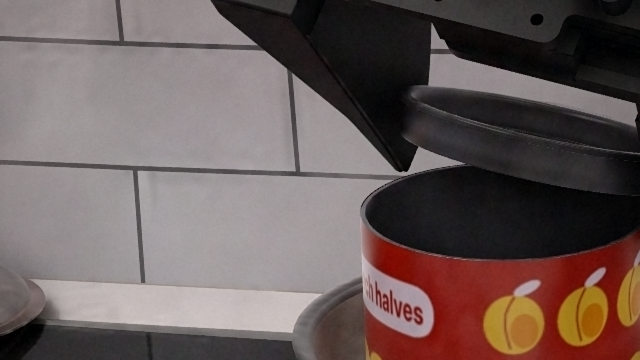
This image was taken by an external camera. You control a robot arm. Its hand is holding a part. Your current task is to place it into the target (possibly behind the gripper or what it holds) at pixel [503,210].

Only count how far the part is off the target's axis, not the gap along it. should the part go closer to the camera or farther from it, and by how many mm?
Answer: closer to the camera, 2.2 mm

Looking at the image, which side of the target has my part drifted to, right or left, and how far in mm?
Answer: Right, 6.8 mm

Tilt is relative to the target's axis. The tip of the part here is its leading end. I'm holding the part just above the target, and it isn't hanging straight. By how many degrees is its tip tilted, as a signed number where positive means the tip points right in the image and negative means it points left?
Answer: -13°

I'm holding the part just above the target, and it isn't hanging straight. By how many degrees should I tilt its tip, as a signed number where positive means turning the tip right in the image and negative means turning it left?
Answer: 13°

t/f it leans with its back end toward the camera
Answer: false
